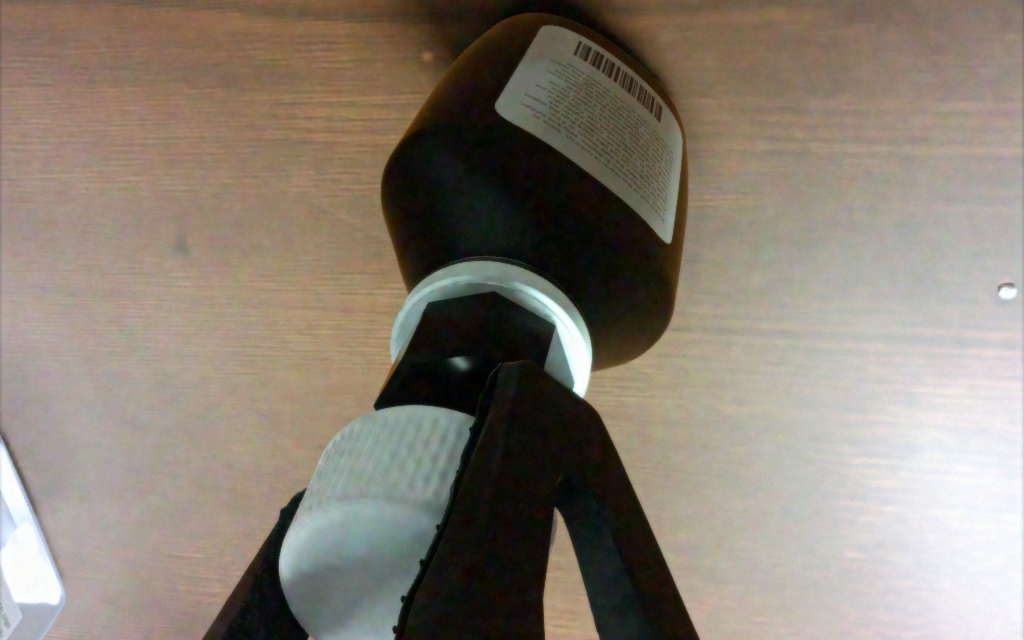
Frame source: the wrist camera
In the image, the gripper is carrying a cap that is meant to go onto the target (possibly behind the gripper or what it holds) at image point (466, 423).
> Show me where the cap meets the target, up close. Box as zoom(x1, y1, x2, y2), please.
zoom(260, 190, 710, 640)
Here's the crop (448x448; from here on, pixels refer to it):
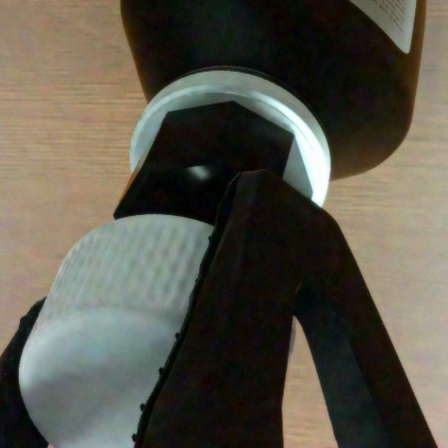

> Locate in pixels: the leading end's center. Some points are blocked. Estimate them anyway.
[174, 313]

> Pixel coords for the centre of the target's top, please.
[205, 232]

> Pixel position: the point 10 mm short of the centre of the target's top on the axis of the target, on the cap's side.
[188, 280]

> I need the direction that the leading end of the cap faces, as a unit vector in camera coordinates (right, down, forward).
[0.17, -0.52, 0.84]

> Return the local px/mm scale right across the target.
7.5

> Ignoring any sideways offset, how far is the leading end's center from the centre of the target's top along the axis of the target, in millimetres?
13.5 mm

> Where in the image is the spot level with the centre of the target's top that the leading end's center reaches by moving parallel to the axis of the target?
[198, 246]

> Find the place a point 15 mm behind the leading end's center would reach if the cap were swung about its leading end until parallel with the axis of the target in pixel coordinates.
[143, 401]

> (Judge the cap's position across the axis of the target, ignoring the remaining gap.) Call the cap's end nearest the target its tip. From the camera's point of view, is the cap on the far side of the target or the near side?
The far side

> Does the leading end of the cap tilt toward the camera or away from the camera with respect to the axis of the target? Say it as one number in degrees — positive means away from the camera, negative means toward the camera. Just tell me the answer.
1.2

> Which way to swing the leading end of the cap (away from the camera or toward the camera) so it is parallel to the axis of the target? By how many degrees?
toward, 1.2 degrees

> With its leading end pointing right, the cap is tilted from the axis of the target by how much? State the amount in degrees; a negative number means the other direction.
-0.3
